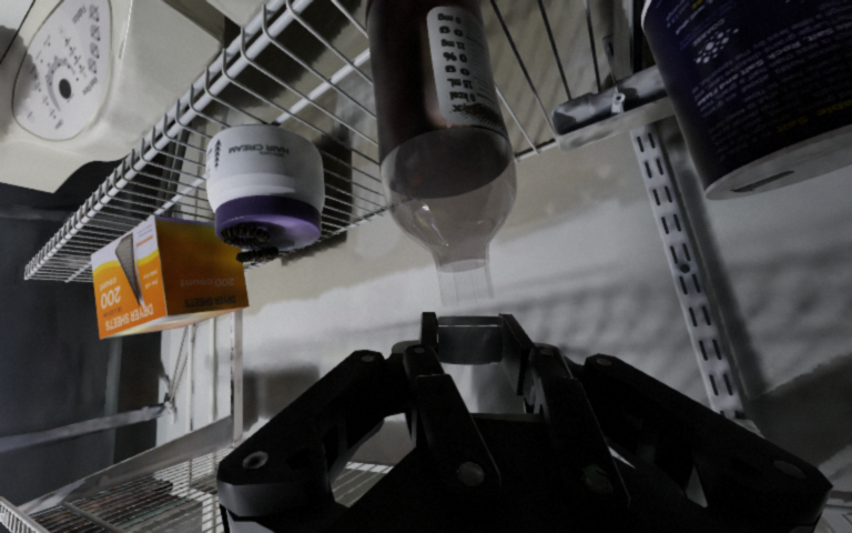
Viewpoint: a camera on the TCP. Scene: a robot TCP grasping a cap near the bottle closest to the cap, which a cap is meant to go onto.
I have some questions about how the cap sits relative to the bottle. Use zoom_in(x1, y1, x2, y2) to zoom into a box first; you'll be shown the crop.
zoom_in(410, 270, 530, 390)
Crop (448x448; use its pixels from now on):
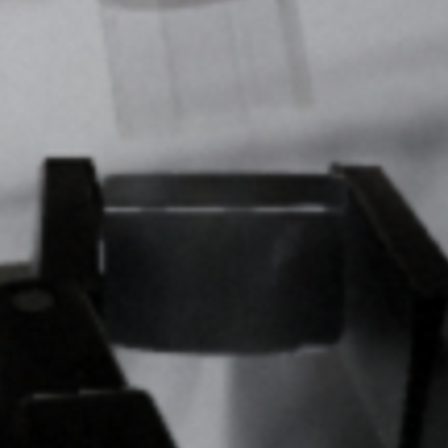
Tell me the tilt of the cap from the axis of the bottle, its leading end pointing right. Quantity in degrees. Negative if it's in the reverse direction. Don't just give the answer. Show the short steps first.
Leading end at (222, 176)
20 mm back along its center line: (225, 339)
If it were straight, that would be at (247, 338)
The difference has a component of 21.8 px left
At about 8.09 px/mm, that's 21.8 / 8.09 = 2.7 mm
Its back end leans asin(2.7 / 20) = 8° that way, so its leading end points right
Answer: 8
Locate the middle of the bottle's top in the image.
(215, 124)
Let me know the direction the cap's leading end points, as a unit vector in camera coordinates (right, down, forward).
[0.01, -0.98, 0.19]
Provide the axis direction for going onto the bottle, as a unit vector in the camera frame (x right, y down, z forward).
[-0.13, -0.97, 0.22]
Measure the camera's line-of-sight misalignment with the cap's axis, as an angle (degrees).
88
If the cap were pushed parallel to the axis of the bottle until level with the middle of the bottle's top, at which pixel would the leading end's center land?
(213, 124)
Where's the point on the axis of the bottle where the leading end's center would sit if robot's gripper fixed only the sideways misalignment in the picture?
(223, 176)
